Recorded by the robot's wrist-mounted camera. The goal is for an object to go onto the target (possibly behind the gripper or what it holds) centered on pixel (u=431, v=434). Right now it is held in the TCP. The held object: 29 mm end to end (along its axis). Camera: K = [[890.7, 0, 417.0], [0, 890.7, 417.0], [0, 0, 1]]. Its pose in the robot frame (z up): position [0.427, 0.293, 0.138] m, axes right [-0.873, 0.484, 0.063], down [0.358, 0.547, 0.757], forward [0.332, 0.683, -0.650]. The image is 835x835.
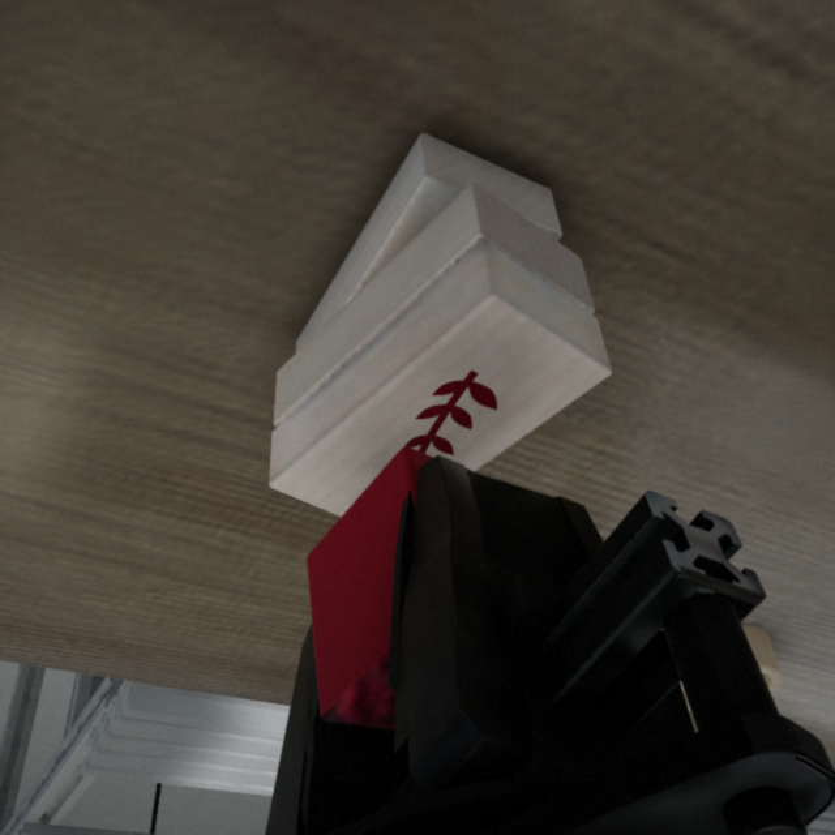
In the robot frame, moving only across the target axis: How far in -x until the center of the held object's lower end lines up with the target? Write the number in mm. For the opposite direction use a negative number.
+3

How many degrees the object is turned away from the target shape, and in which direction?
4° counterclockwise

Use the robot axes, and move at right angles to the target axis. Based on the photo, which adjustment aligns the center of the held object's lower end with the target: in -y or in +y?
+y

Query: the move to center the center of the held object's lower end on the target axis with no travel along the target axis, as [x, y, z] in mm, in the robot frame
[-2.5, 0.6, 0.0]

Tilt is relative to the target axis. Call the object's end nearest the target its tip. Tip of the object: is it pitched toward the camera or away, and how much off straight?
Away, 9°

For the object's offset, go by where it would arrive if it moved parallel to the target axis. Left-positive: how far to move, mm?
-3 mm

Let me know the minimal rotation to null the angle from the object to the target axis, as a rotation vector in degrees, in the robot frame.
[-6, 9, 0]

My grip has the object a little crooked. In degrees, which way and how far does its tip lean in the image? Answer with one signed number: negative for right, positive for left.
6°

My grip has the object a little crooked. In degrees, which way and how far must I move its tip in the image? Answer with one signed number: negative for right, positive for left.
-6°

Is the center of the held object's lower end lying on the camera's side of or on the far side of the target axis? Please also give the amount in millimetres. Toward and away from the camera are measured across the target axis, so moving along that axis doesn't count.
1 mm to the far side

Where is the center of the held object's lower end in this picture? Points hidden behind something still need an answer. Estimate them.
(424, 533)

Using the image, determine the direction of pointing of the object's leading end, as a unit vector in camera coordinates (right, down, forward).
[-0.15, -0.63, 0.76]

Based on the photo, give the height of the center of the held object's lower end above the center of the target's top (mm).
20

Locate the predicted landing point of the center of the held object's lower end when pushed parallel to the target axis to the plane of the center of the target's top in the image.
(417, 437)
